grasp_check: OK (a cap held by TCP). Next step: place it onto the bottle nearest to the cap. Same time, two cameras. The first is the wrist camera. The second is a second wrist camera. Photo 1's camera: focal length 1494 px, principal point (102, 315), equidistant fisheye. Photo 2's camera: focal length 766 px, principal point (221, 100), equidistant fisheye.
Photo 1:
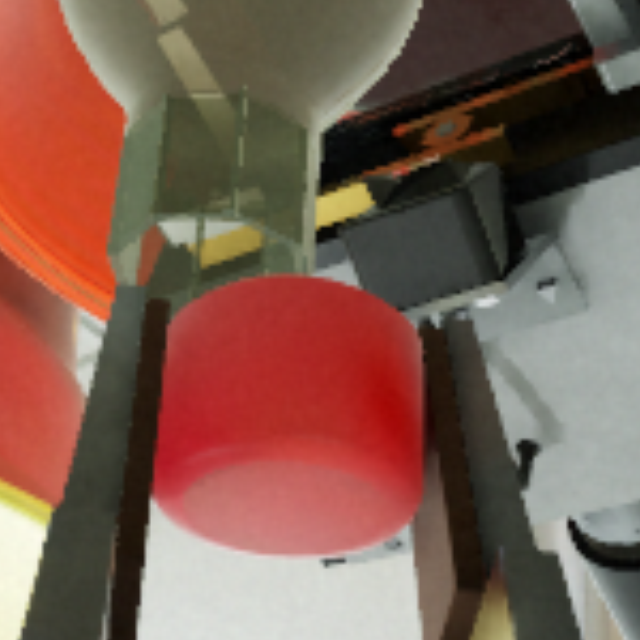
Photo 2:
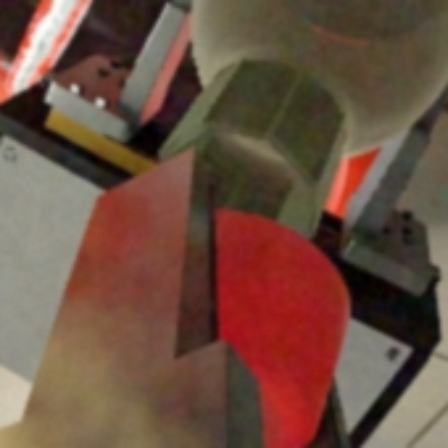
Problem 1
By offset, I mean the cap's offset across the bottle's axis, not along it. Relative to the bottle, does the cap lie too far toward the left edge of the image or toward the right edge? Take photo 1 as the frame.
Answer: It lies too far toward the right edge.
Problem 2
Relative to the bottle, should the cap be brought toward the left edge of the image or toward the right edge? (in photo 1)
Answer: It should be brought toward the left edge.
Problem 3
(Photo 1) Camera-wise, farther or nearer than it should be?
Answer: Farther
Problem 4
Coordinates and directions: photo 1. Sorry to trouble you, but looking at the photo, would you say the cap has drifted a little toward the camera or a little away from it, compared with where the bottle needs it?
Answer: away
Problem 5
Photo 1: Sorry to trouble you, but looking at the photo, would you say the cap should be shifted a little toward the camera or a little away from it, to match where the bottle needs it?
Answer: toward
